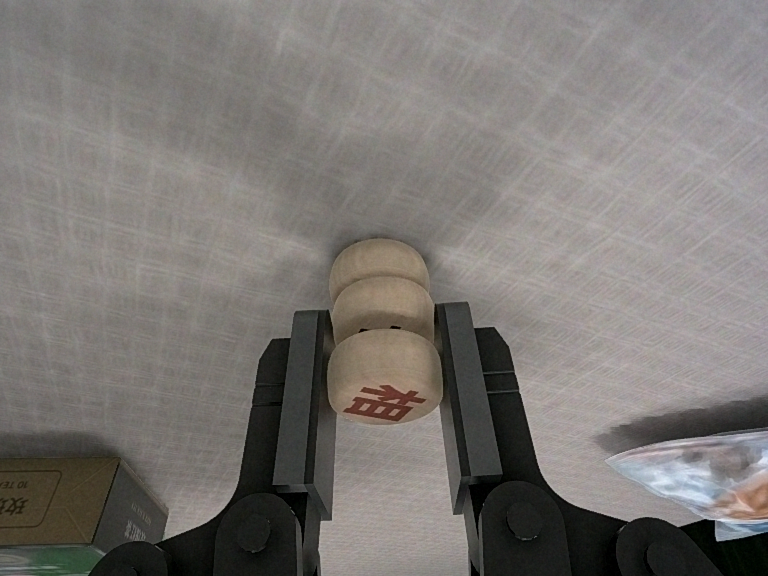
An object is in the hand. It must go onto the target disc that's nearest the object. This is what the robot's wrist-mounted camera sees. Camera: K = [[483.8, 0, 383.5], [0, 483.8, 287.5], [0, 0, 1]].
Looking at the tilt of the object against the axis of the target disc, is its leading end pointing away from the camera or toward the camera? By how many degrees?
Away, 1 degree
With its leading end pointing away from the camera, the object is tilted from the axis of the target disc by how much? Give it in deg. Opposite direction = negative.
+1
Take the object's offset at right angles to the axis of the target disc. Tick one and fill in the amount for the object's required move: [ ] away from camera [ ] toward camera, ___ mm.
Away from camera, 2.5 mm
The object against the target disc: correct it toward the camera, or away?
away
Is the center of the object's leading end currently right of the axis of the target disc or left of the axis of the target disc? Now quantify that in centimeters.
Left, 0.04 cm
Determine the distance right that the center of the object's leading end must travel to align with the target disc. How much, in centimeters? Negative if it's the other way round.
+0.04
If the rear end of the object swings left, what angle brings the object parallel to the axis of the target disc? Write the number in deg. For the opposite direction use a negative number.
0
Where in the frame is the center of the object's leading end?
(384, 357)
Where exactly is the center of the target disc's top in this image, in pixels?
(385, 342)
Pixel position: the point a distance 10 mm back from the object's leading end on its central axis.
(385, 399)
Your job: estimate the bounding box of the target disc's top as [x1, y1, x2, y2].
[334, 312, 435, 368]
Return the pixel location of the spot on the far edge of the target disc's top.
(386, 368)
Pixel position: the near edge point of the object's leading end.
(382, 325)
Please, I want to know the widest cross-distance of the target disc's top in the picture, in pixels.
101 px
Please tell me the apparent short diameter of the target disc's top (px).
55 px
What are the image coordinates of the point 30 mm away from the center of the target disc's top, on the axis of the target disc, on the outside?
(391, 477)
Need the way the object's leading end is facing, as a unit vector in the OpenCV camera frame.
[-0.04, -0.76, 0.64]
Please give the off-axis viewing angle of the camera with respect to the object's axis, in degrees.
58 degrees
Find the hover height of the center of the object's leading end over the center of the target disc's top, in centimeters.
0.53 cm
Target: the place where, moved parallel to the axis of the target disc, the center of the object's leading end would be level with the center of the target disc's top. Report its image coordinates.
(383, 336)
